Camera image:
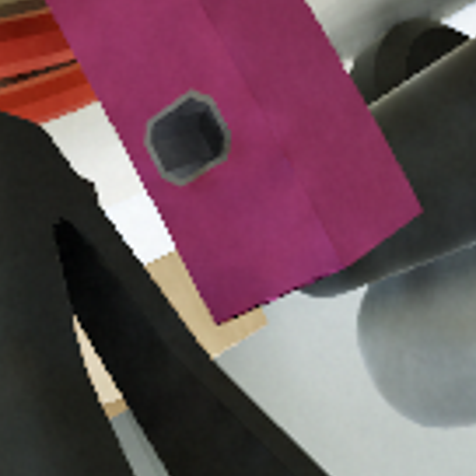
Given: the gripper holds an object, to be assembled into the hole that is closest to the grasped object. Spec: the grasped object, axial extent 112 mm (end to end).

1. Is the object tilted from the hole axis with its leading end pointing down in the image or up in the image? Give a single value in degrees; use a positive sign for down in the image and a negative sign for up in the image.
25.6
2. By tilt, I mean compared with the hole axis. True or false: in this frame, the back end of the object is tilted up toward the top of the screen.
True
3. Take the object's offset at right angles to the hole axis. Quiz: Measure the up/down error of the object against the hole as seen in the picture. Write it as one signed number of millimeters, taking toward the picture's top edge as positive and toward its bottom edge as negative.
-4.7 mm
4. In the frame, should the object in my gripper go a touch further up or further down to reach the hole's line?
up
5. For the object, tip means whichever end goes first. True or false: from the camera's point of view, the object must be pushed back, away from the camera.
False
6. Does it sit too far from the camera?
Yes.
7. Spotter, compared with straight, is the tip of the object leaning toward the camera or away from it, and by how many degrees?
Away from the camera, 13.1°
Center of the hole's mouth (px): (186, 139)
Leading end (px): (76, 210)
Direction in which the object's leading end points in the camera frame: [0.57, 0.26, 0.78]
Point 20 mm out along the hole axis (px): (99, 165)
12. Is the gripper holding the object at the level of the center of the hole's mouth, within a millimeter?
No
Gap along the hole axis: 22.4 mm
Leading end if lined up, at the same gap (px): (87, 169)
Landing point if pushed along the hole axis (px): (174, 176)
